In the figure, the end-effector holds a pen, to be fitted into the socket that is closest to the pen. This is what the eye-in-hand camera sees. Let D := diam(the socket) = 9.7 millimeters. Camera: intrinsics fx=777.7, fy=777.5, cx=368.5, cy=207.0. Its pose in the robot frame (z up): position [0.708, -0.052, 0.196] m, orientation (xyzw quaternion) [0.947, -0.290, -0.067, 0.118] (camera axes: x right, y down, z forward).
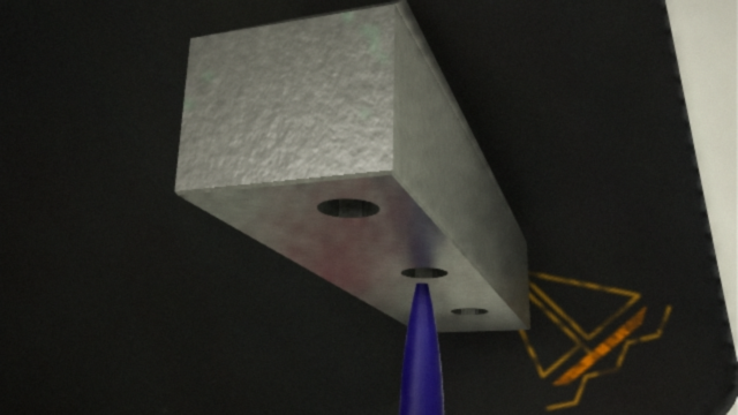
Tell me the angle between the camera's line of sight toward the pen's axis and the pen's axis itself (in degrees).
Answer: 86 degrees
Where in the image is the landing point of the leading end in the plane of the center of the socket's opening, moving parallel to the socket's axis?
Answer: (422, 276)
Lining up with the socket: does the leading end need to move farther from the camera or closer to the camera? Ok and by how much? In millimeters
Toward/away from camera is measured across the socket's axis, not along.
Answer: Closer, 4 mm
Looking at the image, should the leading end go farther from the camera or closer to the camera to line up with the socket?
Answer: Closer
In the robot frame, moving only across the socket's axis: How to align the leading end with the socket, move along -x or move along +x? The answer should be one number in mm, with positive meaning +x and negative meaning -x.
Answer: 1
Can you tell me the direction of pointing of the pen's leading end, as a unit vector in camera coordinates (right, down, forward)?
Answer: [0.02, -0.99, 0.17]
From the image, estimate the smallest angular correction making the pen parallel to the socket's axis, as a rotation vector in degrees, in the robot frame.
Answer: [-7, 5, 0]
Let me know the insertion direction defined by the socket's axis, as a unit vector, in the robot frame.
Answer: [0.47, 0.70, -0.55]
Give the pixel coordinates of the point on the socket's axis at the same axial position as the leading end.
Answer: (424, 279)
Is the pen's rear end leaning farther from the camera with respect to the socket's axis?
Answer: Yes
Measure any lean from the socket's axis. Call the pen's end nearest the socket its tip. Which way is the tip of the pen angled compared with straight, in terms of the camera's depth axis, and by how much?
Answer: Toward the camera, 8°
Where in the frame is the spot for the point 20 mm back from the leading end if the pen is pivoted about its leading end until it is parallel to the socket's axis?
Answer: (422, 380)
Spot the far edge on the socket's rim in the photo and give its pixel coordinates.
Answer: (424, 278)
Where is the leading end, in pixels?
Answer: (422, 283)
